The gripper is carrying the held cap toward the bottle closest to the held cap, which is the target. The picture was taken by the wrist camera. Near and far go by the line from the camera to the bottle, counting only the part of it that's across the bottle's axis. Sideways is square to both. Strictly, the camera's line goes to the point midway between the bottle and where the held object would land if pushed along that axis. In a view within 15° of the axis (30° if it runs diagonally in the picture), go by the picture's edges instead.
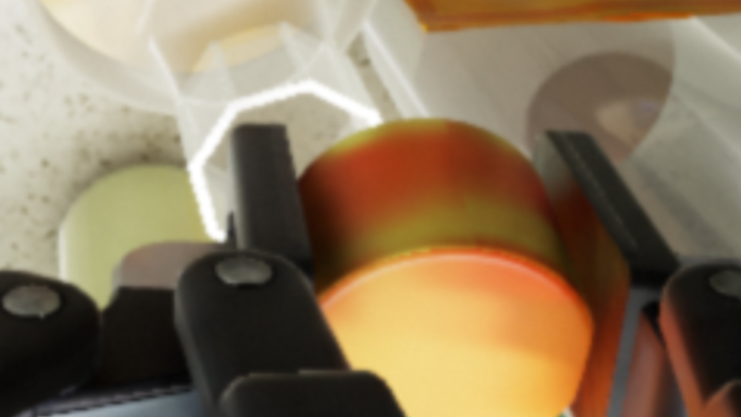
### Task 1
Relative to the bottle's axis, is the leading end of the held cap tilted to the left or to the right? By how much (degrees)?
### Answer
right, 10 deg
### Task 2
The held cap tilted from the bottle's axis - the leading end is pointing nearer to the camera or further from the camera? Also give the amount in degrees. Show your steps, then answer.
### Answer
Leading end at (413, 220)
20 mm back along its center line: (437, 345)
If it were straight, that would be at (462, 316)
The difference has a component of 20.5 px further from the camera
At about 7.92 px/mm, that's 20.5 / 7.92 = 2.6 mm
Its rear end leans asin(2.6 / 20) = 7° that way, so its leading end points nearer to the camera
=> nearer, 7 deg
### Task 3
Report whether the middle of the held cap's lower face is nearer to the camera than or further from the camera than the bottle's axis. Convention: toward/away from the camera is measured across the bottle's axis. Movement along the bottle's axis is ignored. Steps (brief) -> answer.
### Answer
Leading end at (413, 220), bottle at (292, 175)
Gap along the axis ≈ 11.4 mm
Pushed straight on, it lands at (389, 175)
Its miss has a component of 38.3 px further from the camera
Scale that way ≈ 7.12 px/mm
Offset = 38.3 / 7.12 = 5.4 mm
=> further
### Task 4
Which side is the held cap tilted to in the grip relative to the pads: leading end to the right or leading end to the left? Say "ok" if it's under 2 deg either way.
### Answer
ok
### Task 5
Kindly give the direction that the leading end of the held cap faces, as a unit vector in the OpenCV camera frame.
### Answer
[0.02, -0.58, 0.82]
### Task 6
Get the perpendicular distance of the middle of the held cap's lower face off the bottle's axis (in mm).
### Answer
12.1 mm
